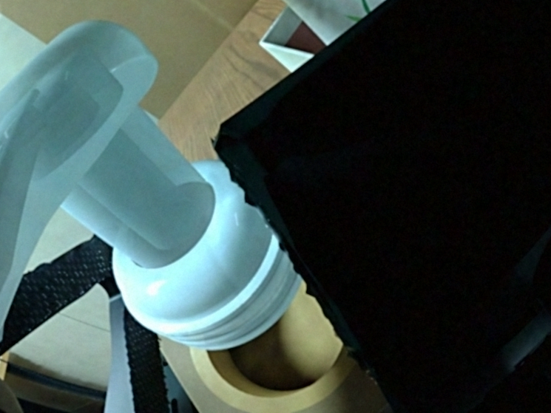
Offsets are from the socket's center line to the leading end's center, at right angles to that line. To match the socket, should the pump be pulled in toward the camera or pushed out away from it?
Pulled in
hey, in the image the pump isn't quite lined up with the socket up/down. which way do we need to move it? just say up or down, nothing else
down
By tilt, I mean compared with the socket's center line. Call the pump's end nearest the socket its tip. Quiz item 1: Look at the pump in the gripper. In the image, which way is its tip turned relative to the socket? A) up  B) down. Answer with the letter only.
B
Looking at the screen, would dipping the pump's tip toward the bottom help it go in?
No
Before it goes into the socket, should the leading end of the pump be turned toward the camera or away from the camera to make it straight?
away
